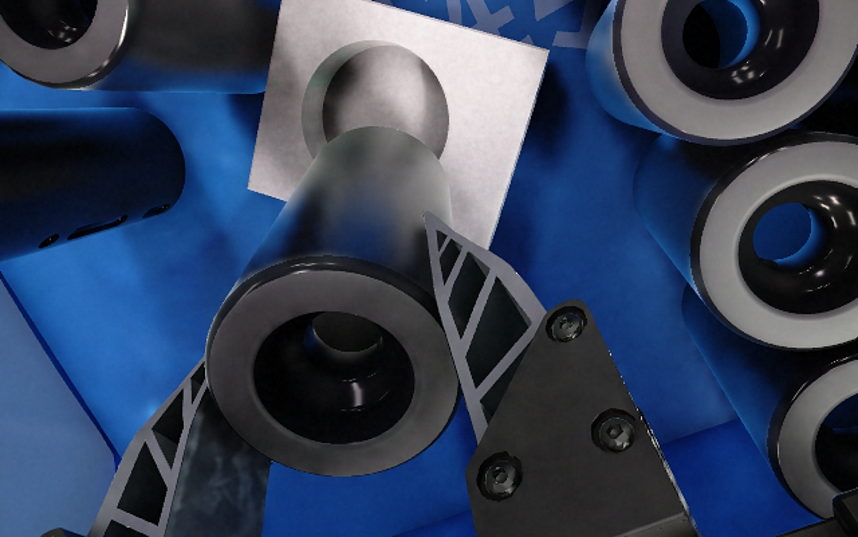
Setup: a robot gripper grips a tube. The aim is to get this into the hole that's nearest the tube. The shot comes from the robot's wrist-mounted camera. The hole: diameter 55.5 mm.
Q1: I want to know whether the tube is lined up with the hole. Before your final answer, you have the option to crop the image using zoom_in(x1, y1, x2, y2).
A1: zoom_in(40, 0, 560, 520)
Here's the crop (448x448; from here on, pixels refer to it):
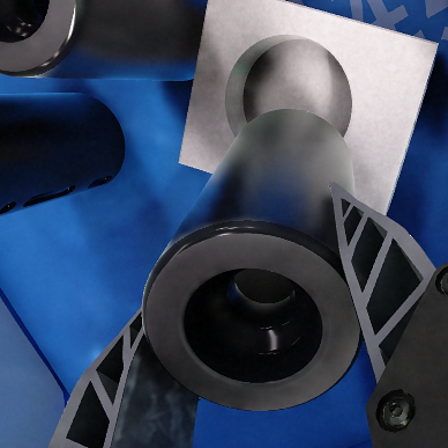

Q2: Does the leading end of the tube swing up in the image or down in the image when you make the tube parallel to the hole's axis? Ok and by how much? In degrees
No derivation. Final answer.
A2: Down, 13 deg

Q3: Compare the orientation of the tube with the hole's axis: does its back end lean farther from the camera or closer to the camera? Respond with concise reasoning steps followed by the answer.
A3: Leading end at (290, 170)
50 mm back along its center line: (279, 219)
If it were straight, that would be at (250, 193)
The difference has a component of 16.5 px closer to the camera
At about 2.84 px/mm, that's 16.5 / 2.84 = 5.8 mm
Its back end leans asin(5.8 / 50) = 7° that way, so its leading end points farther from the camera
Answer: Closer

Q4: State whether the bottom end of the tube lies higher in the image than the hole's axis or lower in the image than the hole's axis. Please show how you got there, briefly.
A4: Leading end at (290, 170), hole at (287, 104)
Gap along the axis ≈ 8.9 mm
Pushed straight in, it lands at (296, 167)
Its miss has a component of 62.6 px down in the image
Scale that way ≈ 2.38 px/mm
Offset = 62.6 / 2.38 = 26.3 mm
Answer: Lower

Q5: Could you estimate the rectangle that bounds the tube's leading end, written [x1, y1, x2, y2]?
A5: [228, 108, 352, 226]

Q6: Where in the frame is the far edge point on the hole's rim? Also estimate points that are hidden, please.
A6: (229, 124)

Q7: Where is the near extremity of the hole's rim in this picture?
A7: (348, 82)

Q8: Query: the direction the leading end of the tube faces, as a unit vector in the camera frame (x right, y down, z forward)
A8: [0.00, -0.43, 0.90]

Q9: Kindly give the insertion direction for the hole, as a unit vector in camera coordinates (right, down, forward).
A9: [0.19, -0.26, 0.95]
